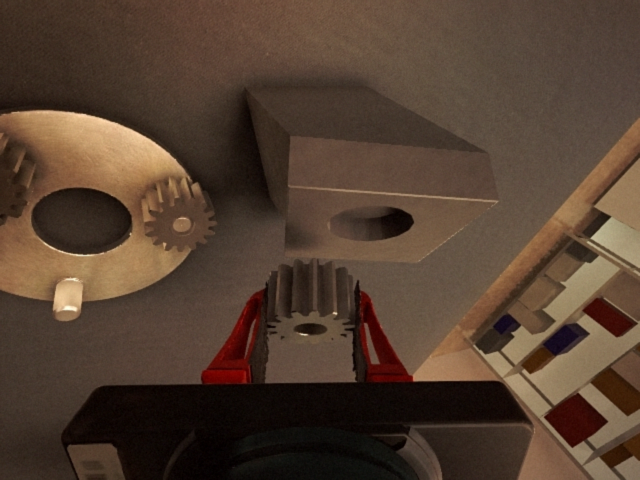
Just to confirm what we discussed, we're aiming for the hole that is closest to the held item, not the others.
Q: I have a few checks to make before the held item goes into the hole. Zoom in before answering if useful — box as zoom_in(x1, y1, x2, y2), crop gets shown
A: zoom_in(120, 70, 440, 390)
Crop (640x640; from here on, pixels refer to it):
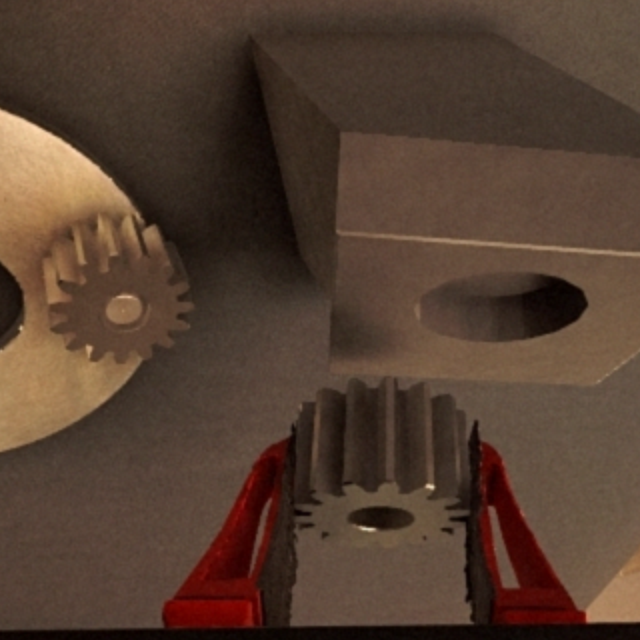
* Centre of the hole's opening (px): (499, 311)
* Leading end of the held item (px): (381, 420)
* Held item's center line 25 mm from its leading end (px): (380, 517)
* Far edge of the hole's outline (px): (493, 342)
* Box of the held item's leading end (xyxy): [297, 375, 465, 457]
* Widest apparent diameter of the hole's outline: 172 px
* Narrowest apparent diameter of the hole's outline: 70 px
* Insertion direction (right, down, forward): [0.01, -0.93, 0.37]
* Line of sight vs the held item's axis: 61.5°
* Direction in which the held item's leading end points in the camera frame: [-0.01, -0.81, 0.58]
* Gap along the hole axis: 30.9 mm
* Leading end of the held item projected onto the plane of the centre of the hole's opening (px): (384, 309)
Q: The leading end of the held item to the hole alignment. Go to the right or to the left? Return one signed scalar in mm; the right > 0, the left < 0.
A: 31.2
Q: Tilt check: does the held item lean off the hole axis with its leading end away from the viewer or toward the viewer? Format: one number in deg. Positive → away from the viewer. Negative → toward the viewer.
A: 13.8
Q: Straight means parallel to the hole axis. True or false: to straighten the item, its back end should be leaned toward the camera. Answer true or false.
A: false
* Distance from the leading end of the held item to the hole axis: 31.3 mm
